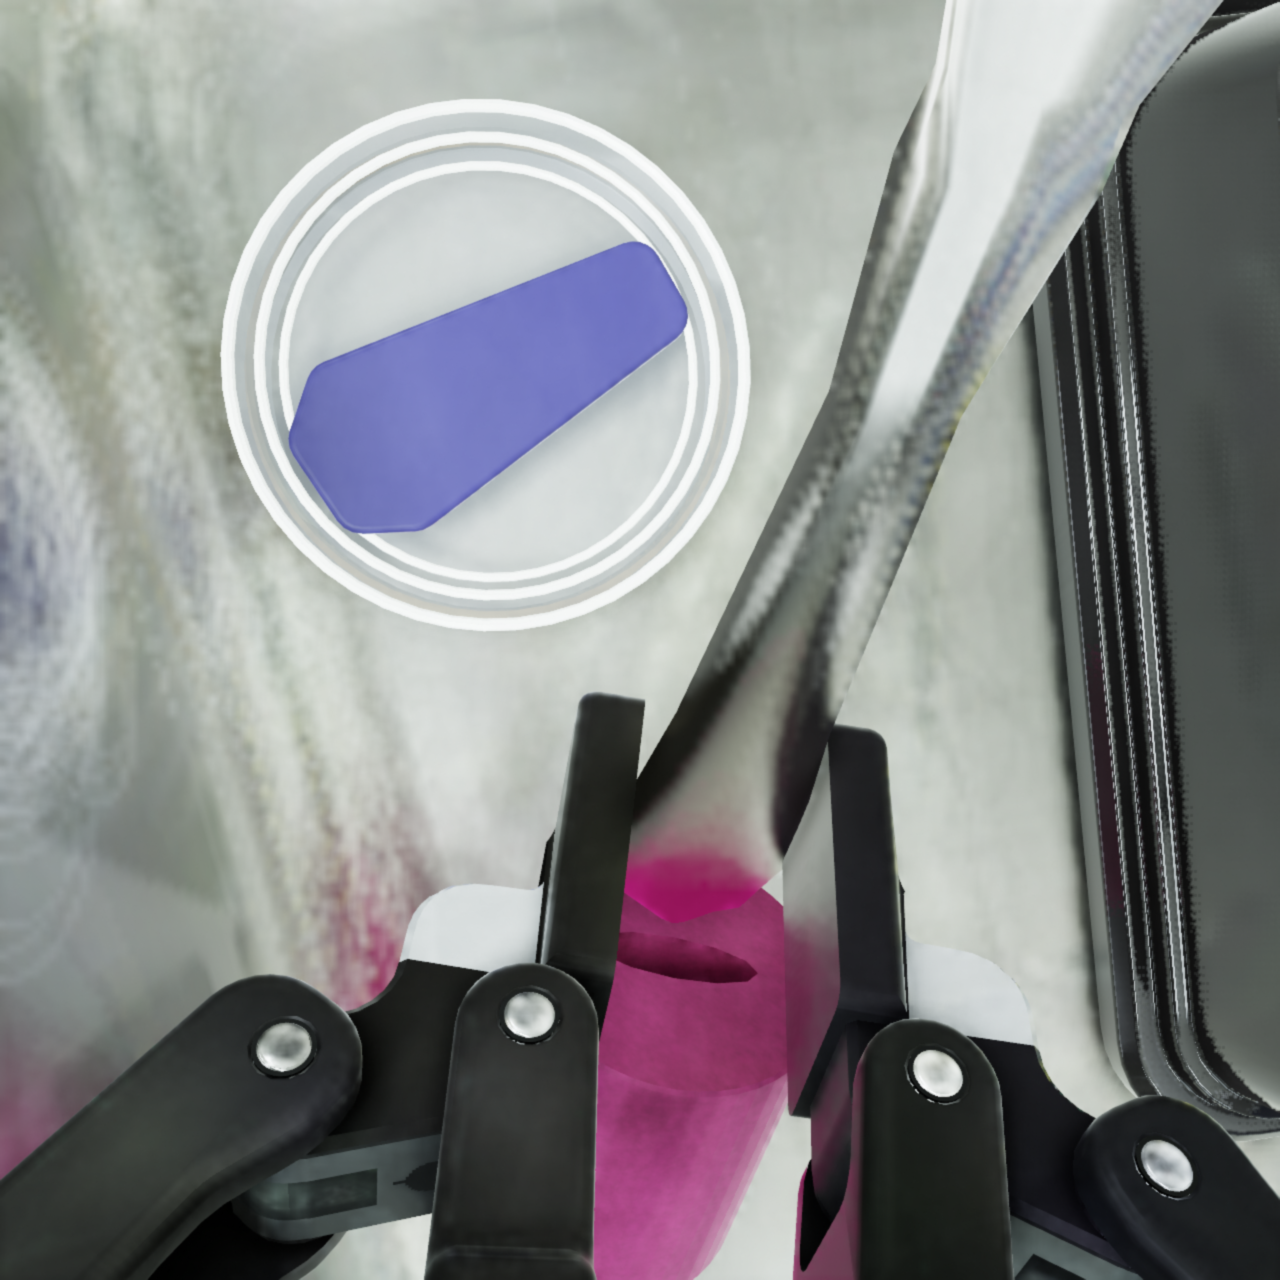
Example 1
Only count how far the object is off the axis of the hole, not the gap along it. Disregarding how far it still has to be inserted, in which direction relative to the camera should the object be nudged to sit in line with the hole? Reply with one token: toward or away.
away
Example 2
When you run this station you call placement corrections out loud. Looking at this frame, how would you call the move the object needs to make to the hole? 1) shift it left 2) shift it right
2
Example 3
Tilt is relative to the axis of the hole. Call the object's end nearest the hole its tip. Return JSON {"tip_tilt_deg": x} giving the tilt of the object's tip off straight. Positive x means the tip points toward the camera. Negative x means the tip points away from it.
{"tip_tilt_deg": -21.1}
